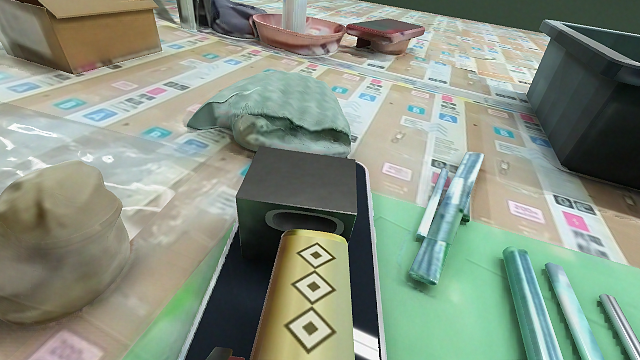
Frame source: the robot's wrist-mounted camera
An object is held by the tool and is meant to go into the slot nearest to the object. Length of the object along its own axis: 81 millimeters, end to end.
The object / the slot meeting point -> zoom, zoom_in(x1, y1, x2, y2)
zoom_in(170, 110, 420, 360)
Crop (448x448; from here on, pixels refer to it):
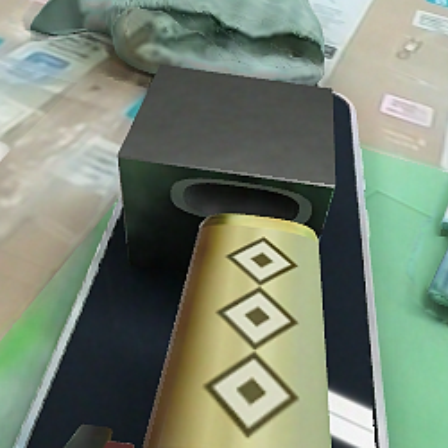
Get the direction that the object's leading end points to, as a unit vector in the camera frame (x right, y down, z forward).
[0.05, -0.47, 0.88]
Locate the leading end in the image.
(259, 230)
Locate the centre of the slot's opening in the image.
(241, 203)
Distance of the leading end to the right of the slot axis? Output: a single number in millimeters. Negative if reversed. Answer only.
+4.8
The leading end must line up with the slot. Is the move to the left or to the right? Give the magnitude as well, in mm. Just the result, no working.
4.8 mm left
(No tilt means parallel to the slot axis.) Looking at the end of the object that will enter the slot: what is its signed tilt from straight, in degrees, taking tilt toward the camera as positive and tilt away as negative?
-10.8°
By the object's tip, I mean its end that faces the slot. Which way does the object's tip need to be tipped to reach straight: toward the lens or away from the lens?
Toward the lens, by 10.8°.
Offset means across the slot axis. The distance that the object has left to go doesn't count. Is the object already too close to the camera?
Yes
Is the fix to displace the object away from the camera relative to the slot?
Yes
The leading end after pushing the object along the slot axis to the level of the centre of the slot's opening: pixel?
(264, 188)
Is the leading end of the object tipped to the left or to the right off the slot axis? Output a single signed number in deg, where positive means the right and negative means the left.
-0.7
